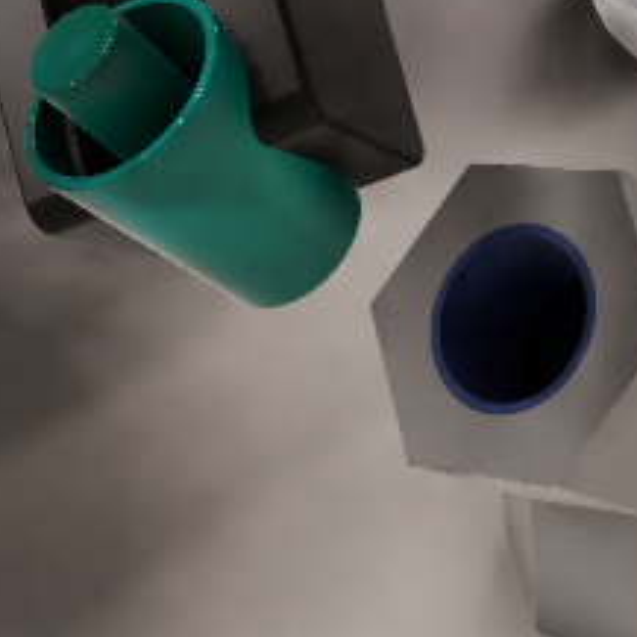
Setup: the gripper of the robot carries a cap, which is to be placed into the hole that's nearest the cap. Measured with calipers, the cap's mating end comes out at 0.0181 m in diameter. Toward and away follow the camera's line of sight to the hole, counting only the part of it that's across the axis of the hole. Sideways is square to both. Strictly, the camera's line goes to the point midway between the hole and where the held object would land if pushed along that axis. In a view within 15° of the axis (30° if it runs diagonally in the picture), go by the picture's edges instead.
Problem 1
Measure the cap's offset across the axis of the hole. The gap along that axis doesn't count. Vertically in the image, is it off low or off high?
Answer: Low
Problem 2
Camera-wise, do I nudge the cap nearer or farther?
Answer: nearer
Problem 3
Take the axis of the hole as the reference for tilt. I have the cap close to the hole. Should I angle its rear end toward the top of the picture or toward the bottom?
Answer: Bottom
